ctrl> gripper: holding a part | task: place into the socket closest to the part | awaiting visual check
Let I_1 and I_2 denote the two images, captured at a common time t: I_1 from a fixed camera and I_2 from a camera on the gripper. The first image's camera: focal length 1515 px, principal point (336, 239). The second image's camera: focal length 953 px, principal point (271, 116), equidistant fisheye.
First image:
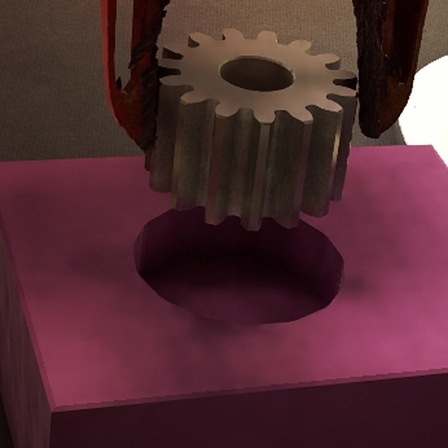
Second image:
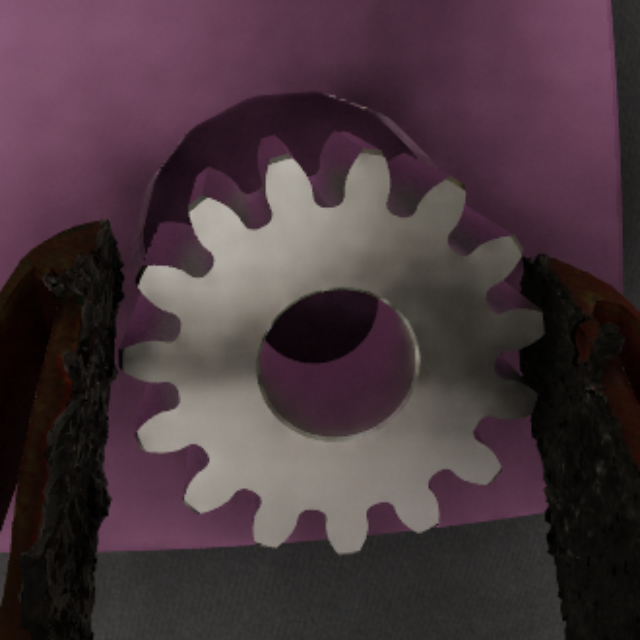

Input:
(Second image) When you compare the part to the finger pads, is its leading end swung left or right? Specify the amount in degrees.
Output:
0 degrees
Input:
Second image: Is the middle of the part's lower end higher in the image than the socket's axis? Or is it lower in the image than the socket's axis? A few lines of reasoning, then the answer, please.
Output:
Leading end at (315, 303), socket at (298, 257)
Gap along the axis ≈ 19.7 mm
Pushed straight in, it lands at (304, 271)
Its miss has a component of 14.7 px down in the image
Scale that way ≈ 6.91 px/mm
Offset = 14.7 / 6.91 = 2.1 mm
Answer: Lower
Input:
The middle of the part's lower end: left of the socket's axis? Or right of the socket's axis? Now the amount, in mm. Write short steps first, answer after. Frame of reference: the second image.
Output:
Leading end at (315, 303), socket at (298, 257)
Gap along the axis ≈ 19.7 mm
Pushed straight in, it lands at (304, 271)
Its miss has a component of 7.0 px right
Scale that way ≈ 7.05 px/mm
Offset = 7.0 / 7.05 = 1.0 mm
Answer: Right, 1.0 mm
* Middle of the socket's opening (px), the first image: (240, 259)
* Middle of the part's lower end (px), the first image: (244, 177)
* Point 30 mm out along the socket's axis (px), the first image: (257, 141)
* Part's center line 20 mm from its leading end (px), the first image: (254, 94)
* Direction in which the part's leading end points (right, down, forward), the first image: [-0.13, 0.83, 0.53]
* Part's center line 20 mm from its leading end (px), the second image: (333, 351)
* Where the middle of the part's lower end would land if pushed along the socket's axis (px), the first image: (233, 253)
